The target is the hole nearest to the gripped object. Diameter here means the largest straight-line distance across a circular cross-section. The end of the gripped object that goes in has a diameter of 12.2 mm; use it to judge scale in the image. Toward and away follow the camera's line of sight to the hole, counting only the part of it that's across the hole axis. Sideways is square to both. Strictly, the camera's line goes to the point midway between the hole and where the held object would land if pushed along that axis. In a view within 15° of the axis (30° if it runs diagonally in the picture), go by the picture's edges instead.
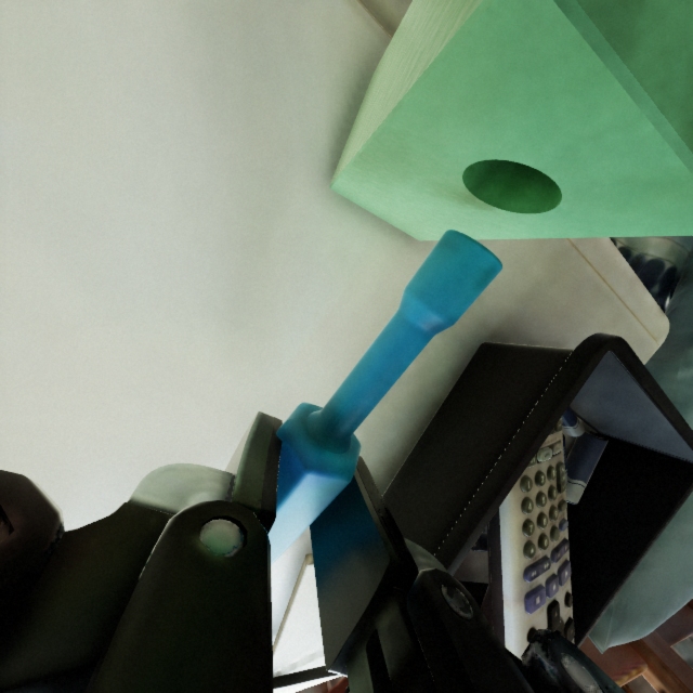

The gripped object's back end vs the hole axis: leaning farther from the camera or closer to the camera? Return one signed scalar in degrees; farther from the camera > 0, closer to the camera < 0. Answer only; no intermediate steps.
3
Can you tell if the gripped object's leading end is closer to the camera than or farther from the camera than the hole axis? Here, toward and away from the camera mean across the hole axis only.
Farther
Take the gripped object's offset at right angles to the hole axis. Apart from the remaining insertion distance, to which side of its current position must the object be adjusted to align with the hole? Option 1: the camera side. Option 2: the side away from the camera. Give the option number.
1
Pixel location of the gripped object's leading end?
(474, 248)
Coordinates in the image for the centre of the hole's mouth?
(508, 189)
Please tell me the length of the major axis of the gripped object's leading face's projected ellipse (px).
68 px
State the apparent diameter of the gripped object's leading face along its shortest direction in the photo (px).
14 px
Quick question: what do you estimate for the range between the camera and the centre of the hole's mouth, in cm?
5.5 cm
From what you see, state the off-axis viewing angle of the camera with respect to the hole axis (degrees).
66 degrees
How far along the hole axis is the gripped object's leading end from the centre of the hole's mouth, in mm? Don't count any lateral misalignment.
8.5 mm
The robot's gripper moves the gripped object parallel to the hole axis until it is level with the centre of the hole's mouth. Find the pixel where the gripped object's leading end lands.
(500, 200)
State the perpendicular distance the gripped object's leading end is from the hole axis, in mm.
4.3 mm
